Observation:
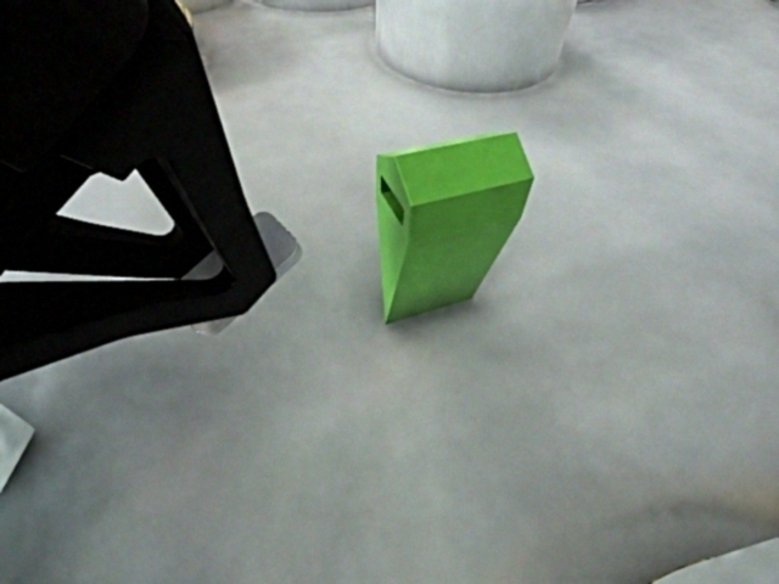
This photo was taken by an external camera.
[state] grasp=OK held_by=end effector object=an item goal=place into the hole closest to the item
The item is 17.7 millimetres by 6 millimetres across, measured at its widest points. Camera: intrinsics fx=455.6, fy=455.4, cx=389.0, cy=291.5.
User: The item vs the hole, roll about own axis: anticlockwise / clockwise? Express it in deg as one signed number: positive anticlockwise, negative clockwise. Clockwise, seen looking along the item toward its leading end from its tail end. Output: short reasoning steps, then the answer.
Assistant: Across its leading end, its midline runs from x=269, y=211 to x=303, y=247
Matched to the hole, that would run from x=272, y=215 to x=300, y=243
So it's rolled about 16° clockwise
Answer: -16
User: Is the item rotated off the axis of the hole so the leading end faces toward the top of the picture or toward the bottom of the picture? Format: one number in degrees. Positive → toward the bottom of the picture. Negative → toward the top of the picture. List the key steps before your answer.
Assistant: Leading end at x=286, y=229
10 mm back along its center line: x=259, y=253
If it were straight, that would be at x=250, y=237
The difference has a component of 17.4 px toward the bottom of the picture
At about 3.66 px/mm, that's 17.4 / 3.66 = 4.8 mm
Its tail end leans asin(4.8 / 10) = 29° that way, so its leading end points toward the top of the picture
Answer: -29
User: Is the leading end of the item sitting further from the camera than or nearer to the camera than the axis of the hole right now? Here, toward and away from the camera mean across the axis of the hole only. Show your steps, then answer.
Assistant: Leading end at x=286, y=229, hole at x=391, y=200
Gap along the axis ≈ 33.0 mm
Pushed straight in, it lands at x=394, y=204
Its miss has a component of 1.9 px nearer to the camera
Scale that way ≈ 1.07 px/mm
Offset = 1.9 / 1.07 = 1.8 mm
Answer: nearer
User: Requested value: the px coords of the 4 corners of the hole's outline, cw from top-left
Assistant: x=380, y=174, x=404, y=209, x=402, y=227, x=380, y=191
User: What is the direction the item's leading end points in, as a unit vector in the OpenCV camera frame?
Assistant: [0.72, -0.68, 0.11]
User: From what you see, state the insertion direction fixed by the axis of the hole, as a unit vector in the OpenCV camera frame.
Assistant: [0.93, -0.26, 0.27]
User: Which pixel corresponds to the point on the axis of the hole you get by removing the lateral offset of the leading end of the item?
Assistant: x=284, y=224
